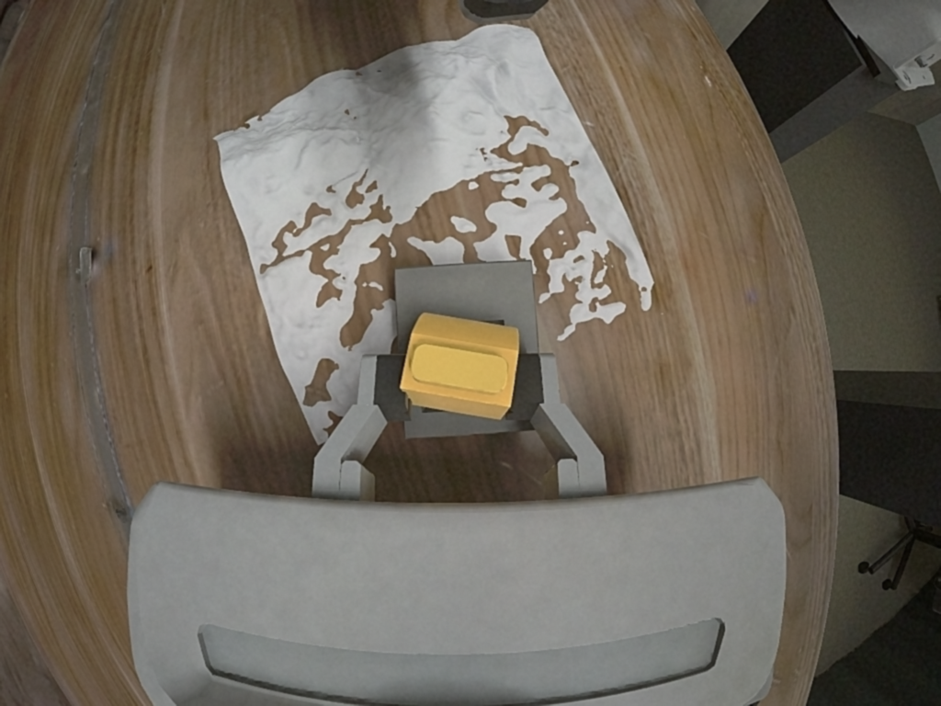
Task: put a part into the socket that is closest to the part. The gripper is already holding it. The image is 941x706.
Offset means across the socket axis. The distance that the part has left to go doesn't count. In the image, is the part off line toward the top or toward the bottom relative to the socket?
Toward the bottom

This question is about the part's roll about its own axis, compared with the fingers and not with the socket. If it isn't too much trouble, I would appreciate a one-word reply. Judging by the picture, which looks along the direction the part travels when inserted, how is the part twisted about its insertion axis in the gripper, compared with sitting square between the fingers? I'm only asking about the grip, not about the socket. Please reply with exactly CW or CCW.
CW

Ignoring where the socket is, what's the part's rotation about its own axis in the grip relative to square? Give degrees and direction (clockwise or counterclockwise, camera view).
10° clockwise

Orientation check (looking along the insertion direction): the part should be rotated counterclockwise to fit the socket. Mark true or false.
True

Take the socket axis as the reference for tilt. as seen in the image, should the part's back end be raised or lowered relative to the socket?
it should be lowered.

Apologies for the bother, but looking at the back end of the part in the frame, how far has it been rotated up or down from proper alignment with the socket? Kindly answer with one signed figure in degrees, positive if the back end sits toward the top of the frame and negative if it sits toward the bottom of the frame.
+15°
